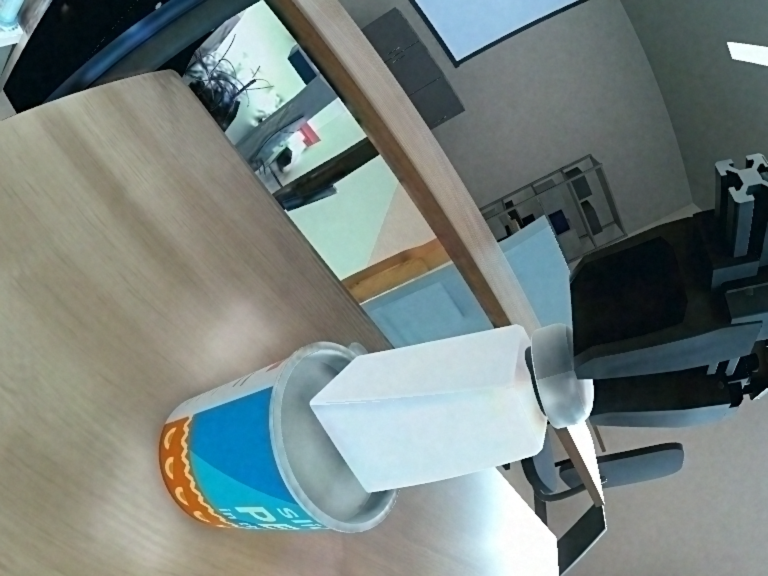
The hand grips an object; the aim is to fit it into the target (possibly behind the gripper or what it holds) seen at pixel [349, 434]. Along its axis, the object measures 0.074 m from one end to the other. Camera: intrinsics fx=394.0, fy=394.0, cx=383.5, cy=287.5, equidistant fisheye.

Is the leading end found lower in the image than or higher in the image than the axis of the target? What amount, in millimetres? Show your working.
Leading end at (361, 420), target at (349, 434)
Gap along the axis ≈ 5.3 mm
Pushed straight in, it lands at (349, 424)
Its miss has a component of 10.0 px toward the top of the picture
Scale that way ≈ 2.91 px/mm
Offset = 10.0 / 2.91 = 3.4 mm
Final answer: 3.4 mm higher
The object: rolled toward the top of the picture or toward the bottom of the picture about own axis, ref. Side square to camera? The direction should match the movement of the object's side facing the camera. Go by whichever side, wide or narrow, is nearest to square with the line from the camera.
down
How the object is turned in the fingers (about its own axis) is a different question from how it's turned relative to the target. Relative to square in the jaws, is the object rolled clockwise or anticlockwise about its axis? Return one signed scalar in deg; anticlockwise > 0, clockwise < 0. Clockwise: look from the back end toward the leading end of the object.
-33
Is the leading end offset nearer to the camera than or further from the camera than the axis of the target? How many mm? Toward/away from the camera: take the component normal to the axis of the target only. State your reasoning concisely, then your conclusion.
Leading end at (361, 420), target at (349, 434)
Gap along the axis ≈ 5.3 mm
Pushed straight in, it lands at (349, 424)
Its miss has a component of 2.9 px further from the camera
Scale that way ≈ 1.78 px/mm
Offset = 2.9 / 1.78 = 1.6 mm
Final answer: 1.6 mm further
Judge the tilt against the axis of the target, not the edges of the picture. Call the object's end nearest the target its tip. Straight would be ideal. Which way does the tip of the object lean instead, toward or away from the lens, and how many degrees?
Away from the lens, 4°
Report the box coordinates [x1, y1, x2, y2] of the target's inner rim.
[280, 349, 398, 523]
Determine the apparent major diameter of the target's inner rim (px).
177
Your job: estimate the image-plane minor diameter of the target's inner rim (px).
112
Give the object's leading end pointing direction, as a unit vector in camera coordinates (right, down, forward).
[-0.80, 0.32, 0.50]
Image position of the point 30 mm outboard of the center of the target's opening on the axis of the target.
(426, 413)
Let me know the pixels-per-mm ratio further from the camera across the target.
1.8
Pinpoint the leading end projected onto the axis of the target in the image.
(361, 431)
